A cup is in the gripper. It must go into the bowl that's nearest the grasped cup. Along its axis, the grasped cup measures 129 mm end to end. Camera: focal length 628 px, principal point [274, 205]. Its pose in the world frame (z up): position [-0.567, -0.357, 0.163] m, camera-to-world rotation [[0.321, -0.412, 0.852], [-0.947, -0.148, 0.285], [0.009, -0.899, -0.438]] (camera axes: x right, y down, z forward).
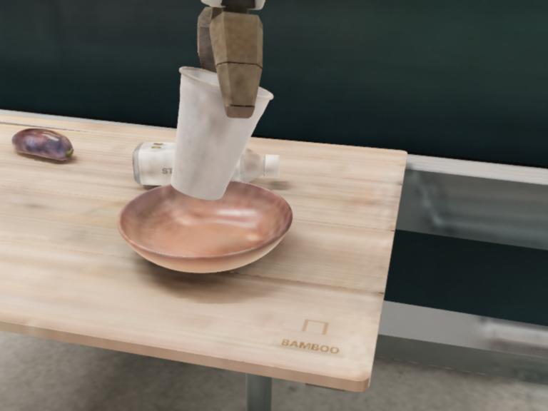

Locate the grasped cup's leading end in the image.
[196, 189]
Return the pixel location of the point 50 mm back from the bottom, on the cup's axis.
[208, 148]
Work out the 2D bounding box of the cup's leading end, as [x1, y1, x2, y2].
[170, 179, 222, 200]
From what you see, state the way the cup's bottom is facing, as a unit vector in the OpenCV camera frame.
[-0.29, 0.91, 0.29]
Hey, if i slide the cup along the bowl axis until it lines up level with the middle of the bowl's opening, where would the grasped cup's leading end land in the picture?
[198, 219]
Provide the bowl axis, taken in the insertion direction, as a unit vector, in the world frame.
[0.00, 0.00, -1.00]
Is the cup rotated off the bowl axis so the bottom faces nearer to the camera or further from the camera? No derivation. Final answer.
nearer
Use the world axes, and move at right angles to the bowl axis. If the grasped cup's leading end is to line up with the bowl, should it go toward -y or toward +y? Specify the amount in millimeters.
-y, 1.3 mm
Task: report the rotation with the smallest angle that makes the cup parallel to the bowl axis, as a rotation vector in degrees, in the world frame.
[-13, -13, 0]
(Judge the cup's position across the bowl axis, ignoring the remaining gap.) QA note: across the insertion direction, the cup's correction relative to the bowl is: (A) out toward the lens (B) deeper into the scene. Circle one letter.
B
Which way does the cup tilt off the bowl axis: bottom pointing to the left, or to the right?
left
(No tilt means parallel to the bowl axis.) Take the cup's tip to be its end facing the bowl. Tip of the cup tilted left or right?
Left
